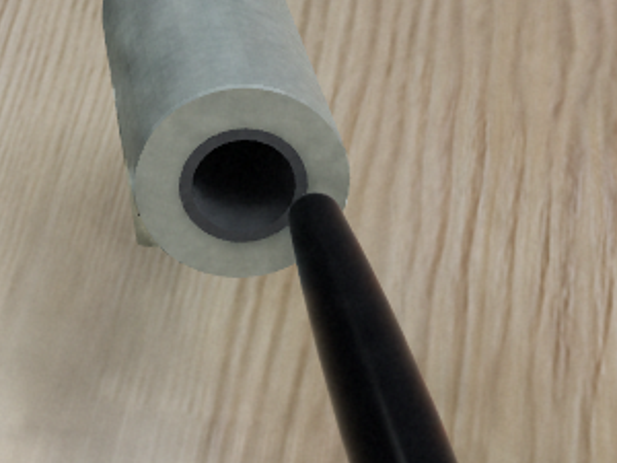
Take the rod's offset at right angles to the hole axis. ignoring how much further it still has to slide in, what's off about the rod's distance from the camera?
it's too close
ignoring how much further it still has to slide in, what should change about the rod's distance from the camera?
make it farther
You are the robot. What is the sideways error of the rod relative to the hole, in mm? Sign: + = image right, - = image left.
+8.2 mm
